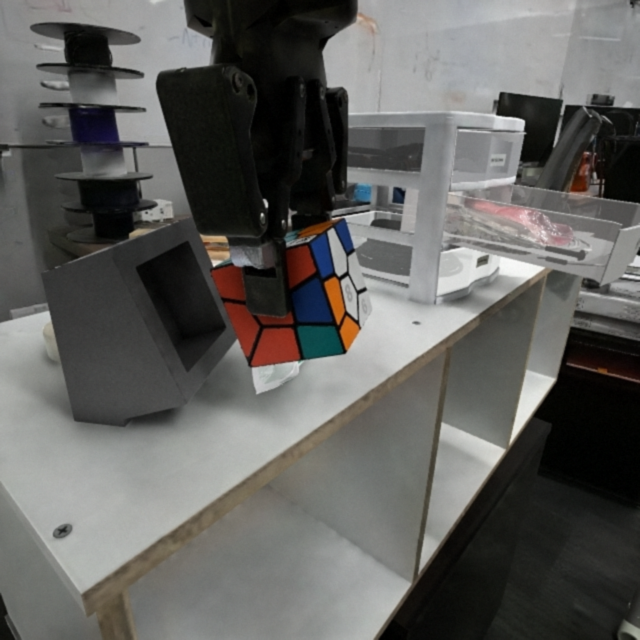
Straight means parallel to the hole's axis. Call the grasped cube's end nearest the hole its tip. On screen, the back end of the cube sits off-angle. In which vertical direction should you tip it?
Up
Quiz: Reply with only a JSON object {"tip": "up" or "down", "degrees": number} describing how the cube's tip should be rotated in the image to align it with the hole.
{"tip": "down", "degrees": 3}
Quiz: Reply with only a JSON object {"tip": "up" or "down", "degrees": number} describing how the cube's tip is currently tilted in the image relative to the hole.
{"tip": "up", "degrees": 3}
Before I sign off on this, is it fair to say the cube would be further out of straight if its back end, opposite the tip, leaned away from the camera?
No
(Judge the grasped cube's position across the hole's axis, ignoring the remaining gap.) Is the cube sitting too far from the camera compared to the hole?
Yes
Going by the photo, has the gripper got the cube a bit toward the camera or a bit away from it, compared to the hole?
A bit away from the camera, 2 mm.
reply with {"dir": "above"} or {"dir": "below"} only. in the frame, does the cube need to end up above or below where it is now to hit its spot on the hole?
{"dir": "above"}
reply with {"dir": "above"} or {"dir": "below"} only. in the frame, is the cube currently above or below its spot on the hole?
{"dir": "below"}
